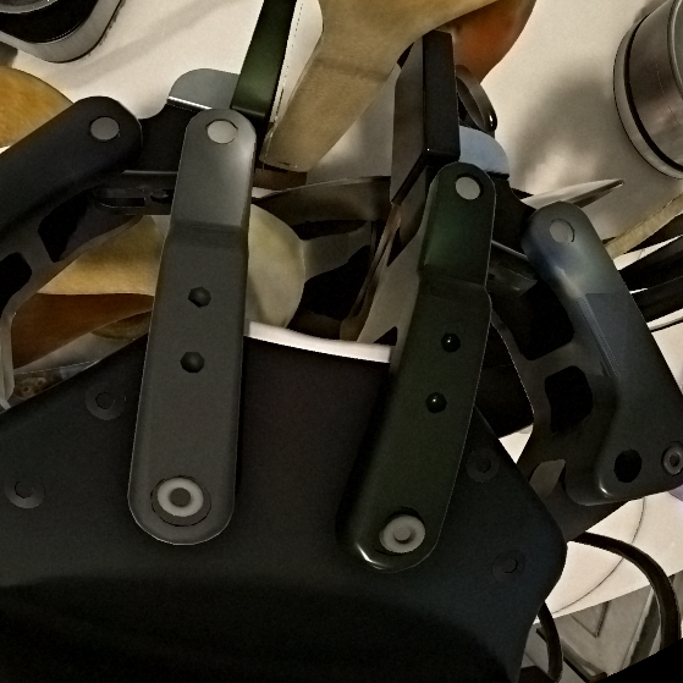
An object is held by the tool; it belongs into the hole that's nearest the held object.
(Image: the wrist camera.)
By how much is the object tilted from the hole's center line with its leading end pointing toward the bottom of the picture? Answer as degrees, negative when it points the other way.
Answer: -1

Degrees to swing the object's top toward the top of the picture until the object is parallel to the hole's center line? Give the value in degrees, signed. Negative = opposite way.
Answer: +1

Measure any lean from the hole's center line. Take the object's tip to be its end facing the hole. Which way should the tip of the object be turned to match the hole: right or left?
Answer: Right

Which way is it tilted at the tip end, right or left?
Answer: left

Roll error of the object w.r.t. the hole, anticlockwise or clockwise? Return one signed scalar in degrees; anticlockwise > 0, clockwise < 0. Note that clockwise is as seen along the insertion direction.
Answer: -5

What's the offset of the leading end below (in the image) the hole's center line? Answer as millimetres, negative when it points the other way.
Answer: +6.6

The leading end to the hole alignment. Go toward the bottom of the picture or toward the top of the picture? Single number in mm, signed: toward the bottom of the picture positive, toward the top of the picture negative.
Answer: -6.6

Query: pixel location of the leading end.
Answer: (282, 163)

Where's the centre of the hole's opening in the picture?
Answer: (262, 160)

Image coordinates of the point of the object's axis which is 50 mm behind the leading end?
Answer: (292, 145)

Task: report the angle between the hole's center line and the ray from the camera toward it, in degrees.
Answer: 10°

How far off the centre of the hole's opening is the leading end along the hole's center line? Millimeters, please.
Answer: Hard to tell from nearly end-on: roughly 0 to 33 mm. A look from the side would settle it.

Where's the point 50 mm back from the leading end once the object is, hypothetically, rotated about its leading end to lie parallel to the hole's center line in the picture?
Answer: (285, 144)

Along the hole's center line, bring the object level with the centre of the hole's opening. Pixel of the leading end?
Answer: (280, 171)
